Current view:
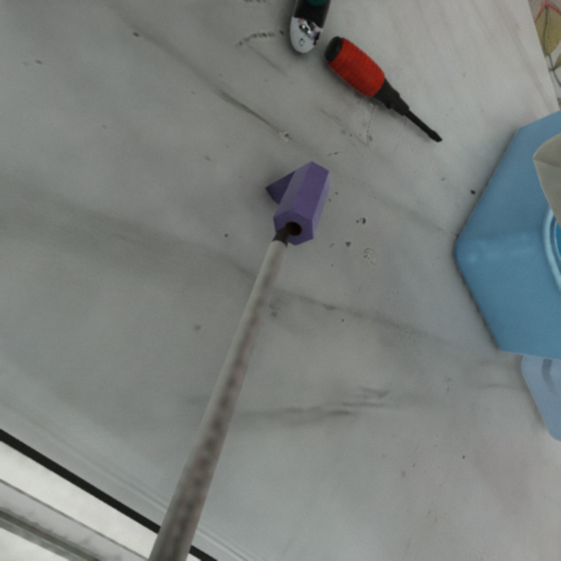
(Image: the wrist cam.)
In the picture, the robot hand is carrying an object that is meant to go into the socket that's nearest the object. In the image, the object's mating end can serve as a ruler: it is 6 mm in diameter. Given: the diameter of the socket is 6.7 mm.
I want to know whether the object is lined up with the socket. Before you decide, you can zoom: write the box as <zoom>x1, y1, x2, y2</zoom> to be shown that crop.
<zoom>230, 180, 330, 280</zoom>
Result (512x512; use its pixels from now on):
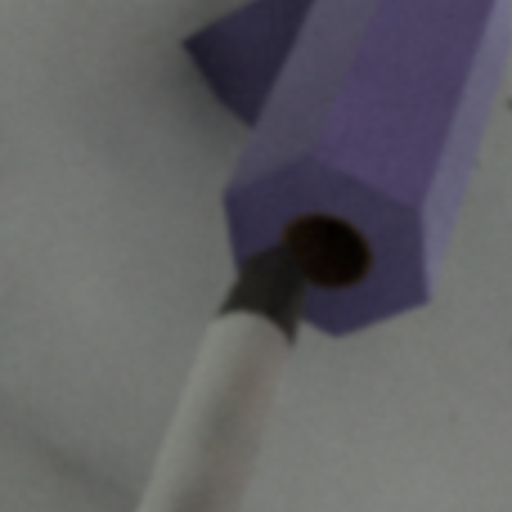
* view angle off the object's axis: 36°
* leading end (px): [283, 247]
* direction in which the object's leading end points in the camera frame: [0.21, -0.68, 0.70]
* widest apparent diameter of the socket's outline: 86 px
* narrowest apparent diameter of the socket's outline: 65 px
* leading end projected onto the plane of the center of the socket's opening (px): [299, 210]
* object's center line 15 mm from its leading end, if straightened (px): [224, 386]
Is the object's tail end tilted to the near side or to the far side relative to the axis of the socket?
near side
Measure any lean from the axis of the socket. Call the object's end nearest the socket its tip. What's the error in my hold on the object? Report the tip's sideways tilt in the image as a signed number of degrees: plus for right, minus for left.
-2°
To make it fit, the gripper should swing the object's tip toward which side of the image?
Right
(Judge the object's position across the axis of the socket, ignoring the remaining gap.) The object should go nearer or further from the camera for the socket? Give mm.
Further, 2.8 mm.
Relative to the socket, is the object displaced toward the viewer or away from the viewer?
Toward the viewer
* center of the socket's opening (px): [325, 251]
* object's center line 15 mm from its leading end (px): [238, 374]
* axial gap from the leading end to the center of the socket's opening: 4.5 mm
